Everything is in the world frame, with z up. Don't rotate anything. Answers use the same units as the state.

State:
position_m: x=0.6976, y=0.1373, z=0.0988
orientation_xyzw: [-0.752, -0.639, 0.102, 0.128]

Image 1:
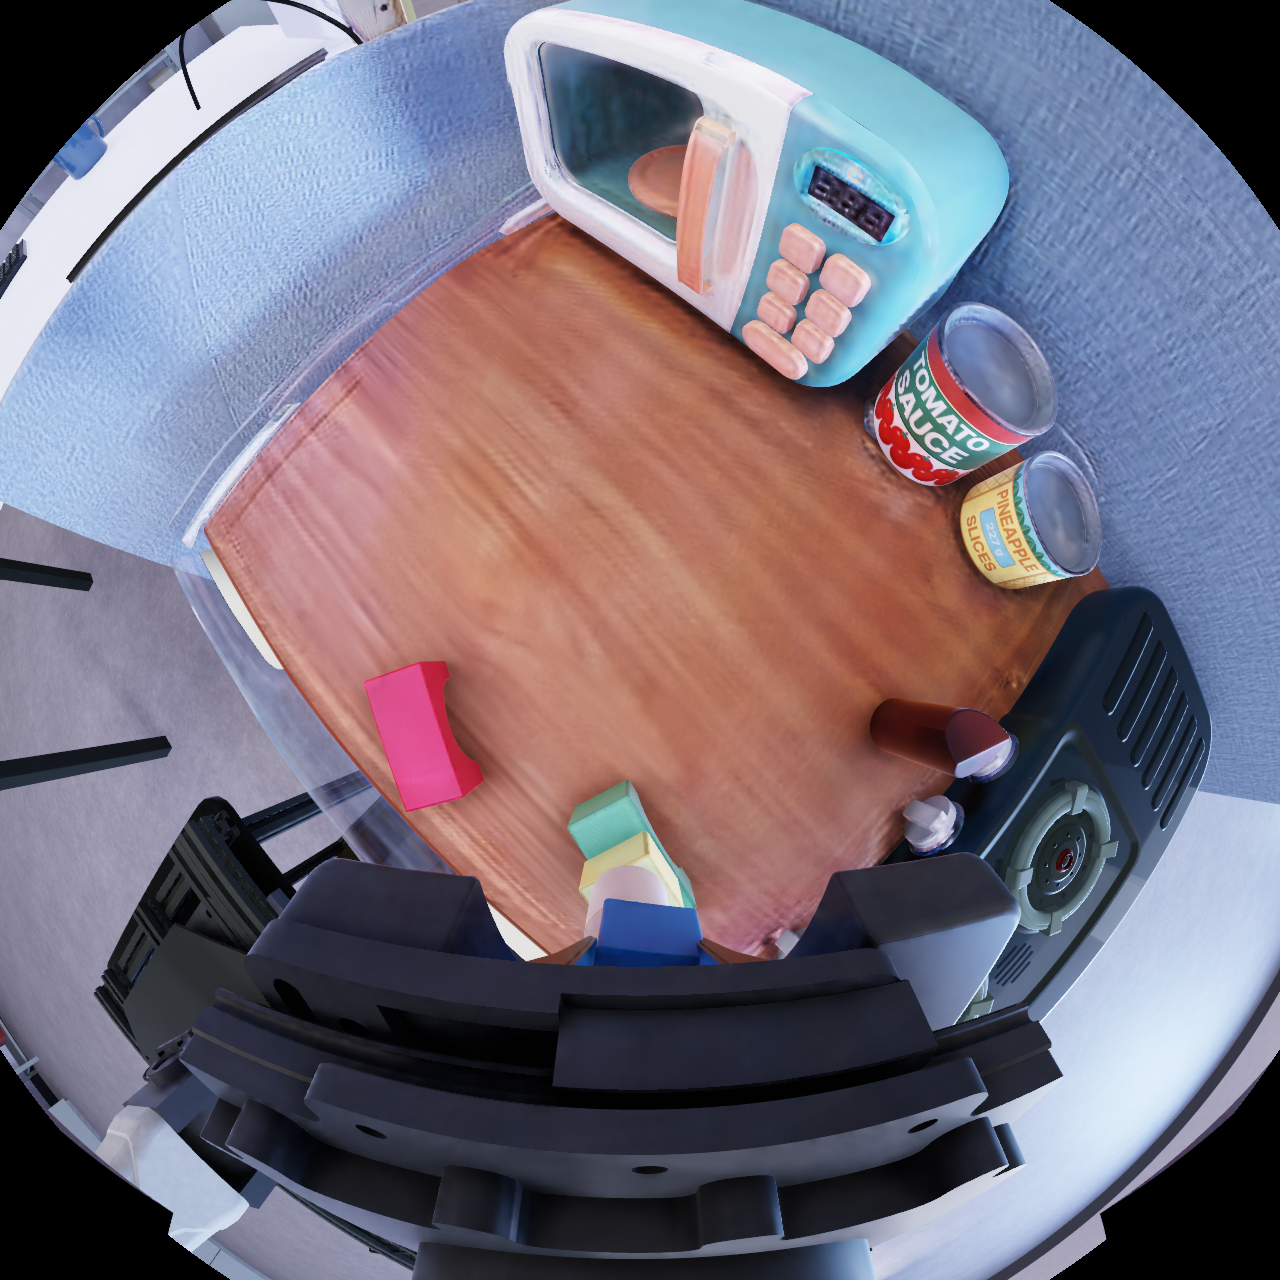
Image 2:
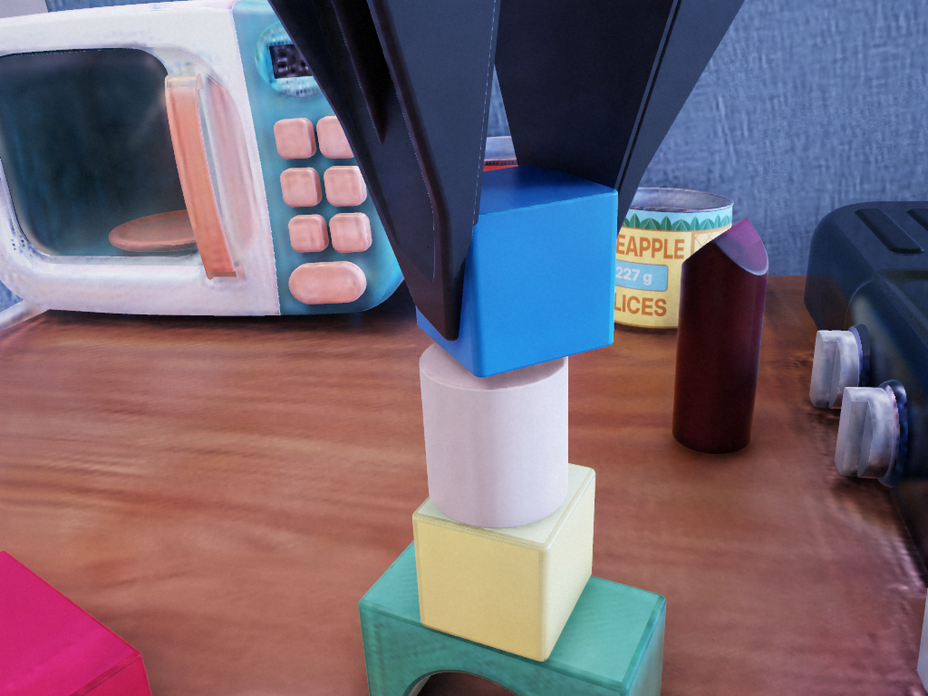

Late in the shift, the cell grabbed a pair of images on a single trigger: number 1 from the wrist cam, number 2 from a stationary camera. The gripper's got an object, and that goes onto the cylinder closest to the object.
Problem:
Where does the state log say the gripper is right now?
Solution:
x=0.6976, y=0.1373, z=0.0988
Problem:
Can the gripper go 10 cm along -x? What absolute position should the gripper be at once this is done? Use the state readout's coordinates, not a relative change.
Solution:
x=0.5976, y=0.1373, z=0.0988
